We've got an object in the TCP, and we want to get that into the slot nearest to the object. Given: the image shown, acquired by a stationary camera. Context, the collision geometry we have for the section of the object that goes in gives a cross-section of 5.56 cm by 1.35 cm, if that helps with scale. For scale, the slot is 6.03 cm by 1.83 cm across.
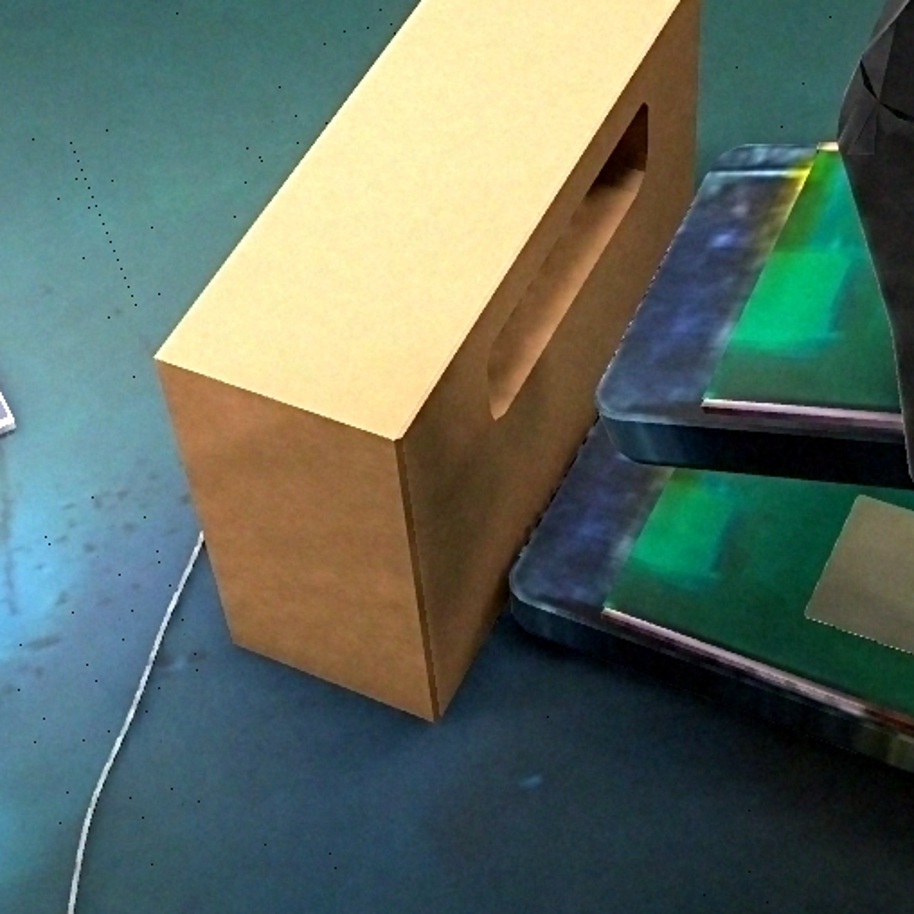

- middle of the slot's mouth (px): [572, 258]
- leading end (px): [665, 297]
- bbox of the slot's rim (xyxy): [486, 93, 648, 434]
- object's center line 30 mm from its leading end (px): [864, 307]
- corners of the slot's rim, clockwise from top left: [648, 93], [647, 177], [492, 434], [486, 353]
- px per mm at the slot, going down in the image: 6.5
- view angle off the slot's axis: 72.7°
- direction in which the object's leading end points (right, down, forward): [-0.83, -0.09, 0.54]
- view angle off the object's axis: 63.6°
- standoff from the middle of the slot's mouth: 21 mm
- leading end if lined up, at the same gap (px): [697, 296]

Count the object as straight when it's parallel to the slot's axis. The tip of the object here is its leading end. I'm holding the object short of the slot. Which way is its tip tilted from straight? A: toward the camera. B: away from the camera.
B

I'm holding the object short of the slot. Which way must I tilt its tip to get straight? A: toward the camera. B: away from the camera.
A

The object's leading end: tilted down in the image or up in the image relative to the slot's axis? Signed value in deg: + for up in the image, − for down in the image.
-12.6

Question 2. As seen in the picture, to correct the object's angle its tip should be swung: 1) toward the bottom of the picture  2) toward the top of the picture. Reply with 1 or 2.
2

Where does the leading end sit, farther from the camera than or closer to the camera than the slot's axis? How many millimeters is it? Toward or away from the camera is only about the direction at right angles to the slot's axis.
closer, 18 mm

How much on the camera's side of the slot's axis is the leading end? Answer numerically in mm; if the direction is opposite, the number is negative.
18

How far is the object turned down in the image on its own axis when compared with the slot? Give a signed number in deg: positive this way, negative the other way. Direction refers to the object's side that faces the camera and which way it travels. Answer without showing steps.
1.6

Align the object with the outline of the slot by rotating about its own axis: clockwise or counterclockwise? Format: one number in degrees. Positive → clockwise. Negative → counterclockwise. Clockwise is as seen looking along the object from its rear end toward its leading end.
1.6
